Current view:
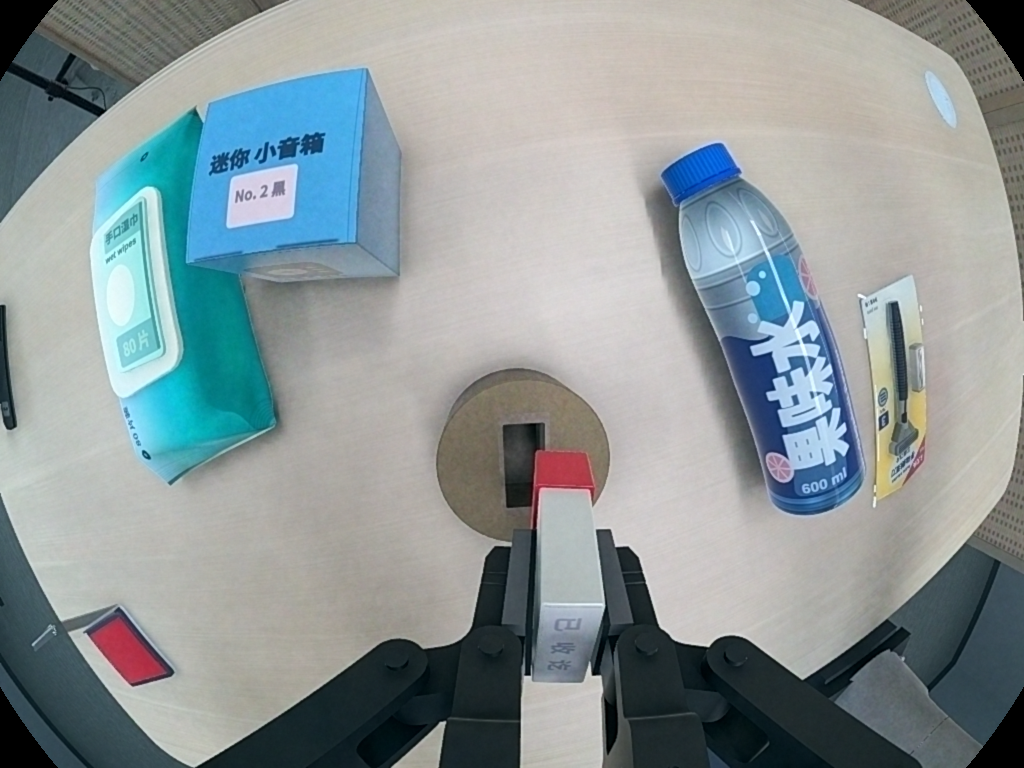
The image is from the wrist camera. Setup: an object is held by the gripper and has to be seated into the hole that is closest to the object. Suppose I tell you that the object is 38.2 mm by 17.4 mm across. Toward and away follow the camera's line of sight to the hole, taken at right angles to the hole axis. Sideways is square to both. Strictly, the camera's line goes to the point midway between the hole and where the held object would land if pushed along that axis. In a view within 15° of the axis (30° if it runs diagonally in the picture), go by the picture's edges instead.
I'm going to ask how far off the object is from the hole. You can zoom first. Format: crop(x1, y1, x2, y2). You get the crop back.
crop(360, 380, 730, 750)
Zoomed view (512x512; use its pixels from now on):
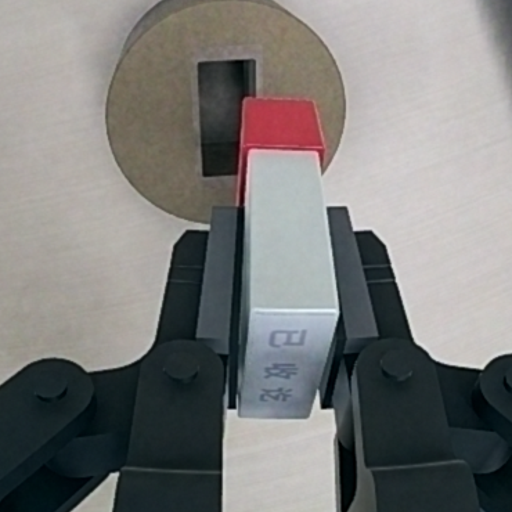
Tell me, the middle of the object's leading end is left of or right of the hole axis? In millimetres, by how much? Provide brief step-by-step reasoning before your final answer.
Leading end at (273, 164), hole at (228, 120)
Gap along the axis ≈ 35.5 mm
Pushed straight in, it lands at (252, 118)
Its miss has a component of 23.5 px right
Scale that way ≈ 3.19 px/mm
Offset = 23.5 / 3.19 = 7.4 mm
Final answer: Right, 7.4 mm
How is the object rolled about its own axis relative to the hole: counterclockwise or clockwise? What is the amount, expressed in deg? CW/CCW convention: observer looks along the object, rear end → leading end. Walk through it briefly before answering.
Across its leading end, its midline runs from (239, 162) to (306, 165)
Matched to the hole, that would run from (239, 164) to (307, 163)
So it's rolled about 4° clockwise
Final answer: Clockwise, 4 degrees
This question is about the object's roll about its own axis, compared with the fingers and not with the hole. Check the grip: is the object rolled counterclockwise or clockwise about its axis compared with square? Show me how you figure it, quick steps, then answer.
Across its leading end, its midline runs from (239, 162) to (306, 165)
Square in the fingers, that would run from (239, 163) to (307, 164)
So it's rolled about 2° clockwise
Final answer: Clockwise
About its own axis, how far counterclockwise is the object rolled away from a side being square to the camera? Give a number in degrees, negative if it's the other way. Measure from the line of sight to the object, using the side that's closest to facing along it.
-8
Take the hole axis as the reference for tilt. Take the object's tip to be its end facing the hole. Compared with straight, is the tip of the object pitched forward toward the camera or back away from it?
The tip is pitched forward toward the camera.
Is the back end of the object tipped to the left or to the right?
left
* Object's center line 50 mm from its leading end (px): (281, 309)
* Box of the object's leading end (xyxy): [235, 96, 315, 222]
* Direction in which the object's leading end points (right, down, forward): [0.06, -0.30, 0.95]
